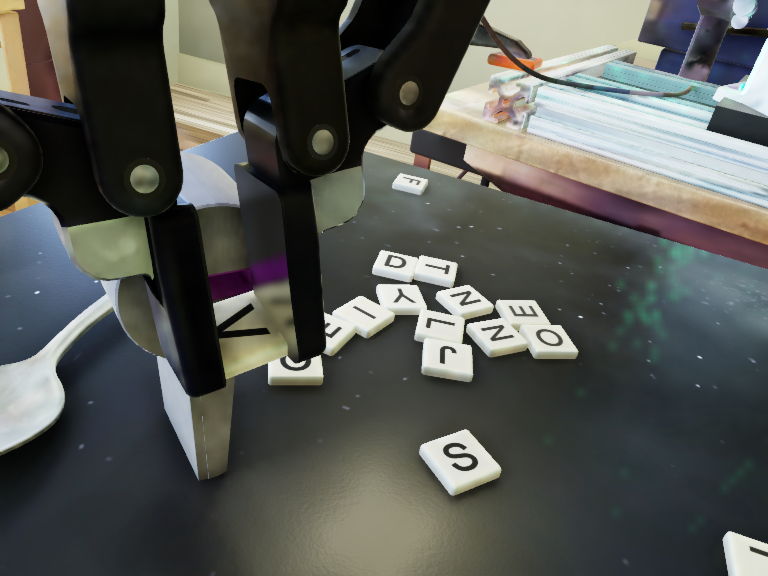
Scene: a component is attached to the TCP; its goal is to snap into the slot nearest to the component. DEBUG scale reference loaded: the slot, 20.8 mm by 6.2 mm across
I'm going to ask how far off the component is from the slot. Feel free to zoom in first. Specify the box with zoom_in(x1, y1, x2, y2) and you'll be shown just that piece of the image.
zoom_in(100, 260, 280, 440)
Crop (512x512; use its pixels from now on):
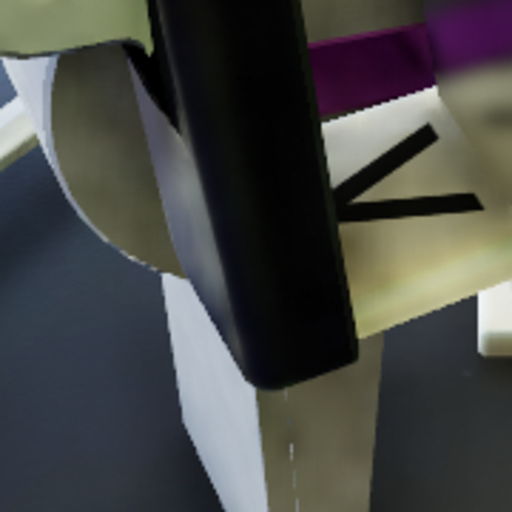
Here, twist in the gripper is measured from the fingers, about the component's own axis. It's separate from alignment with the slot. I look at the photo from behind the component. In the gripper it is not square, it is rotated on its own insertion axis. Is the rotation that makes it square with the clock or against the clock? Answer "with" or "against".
with
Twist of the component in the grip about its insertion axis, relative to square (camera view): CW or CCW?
CCW
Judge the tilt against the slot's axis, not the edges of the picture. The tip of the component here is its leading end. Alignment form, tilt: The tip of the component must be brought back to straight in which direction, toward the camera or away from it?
The tip must be brought back 7° away from the camera.
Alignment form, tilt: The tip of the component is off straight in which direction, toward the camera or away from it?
The tip is off straight by 7° toward the camera.
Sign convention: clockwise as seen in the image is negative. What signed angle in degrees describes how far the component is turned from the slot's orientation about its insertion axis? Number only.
9
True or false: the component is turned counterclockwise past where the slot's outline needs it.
True
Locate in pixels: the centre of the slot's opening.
[318, 79]
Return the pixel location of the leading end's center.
[343, 131]
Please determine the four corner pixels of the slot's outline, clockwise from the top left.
[184, 70], [440, 24], [438, 87], [188, 138]
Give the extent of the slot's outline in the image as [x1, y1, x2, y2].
[184, 24, 440, 138]
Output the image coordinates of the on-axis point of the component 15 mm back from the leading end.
[419, 260]
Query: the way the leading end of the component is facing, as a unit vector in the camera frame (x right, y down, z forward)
[-0.52, -0.60, 0.60]
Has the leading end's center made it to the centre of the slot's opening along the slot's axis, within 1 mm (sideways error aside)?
No
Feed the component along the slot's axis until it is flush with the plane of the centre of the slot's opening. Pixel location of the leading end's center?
[312, 86]
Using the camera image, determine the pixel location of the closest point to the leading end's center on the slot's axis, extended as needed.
[349, 124]
